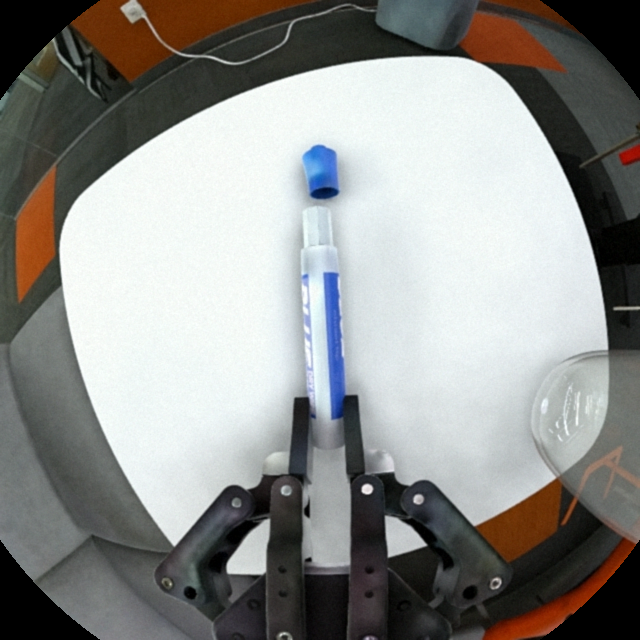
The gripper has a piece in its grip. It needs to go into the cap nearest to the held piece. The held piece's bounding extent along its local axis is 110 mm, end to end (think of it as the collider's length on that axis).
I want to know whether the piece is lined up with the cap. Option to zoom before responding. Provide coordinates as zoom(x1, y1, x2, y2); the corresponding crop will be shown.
zoom(220, 120, 410, 310)
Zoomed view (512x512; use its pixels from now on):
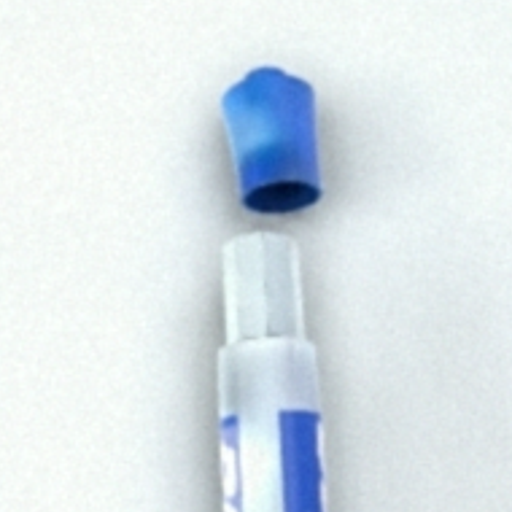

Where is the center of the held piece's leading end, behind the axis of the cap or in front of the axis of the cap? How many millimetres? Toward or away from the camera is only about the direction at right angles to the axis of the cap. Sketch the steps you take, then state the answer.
Leading end at (260, 245), cap at (281, 197)
Gap along the axis ≈ 13.4 mm
Pushed straight in, it lands at (252, 178)
Its miss has a component of 21.9 px toward the viewer
Scale that way ≈ 2.31 px/mm
Offset = 21.9 / 2.31 = 9.5 mm
Answer: in front, 9.5 mm

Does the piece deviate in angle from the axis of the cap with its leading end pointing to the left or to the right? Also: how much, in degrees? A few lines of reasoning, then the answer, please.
Leading end at (260, 245)
30 mm back along its center line: (270, 413)
If it were straight, that would be at (279, 412)
The difference has a component of 9.9 px to the left
At about 6.01 px/mm, that's 9.9 / 6.01 = 1.6 mm
Its tail end leans asin(1.6 / 30) = 3° that way, so its leading end points to the right
Answer: right, 3 deg
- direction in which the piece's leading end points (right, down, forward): [-0.05, -1.00, -0.03]
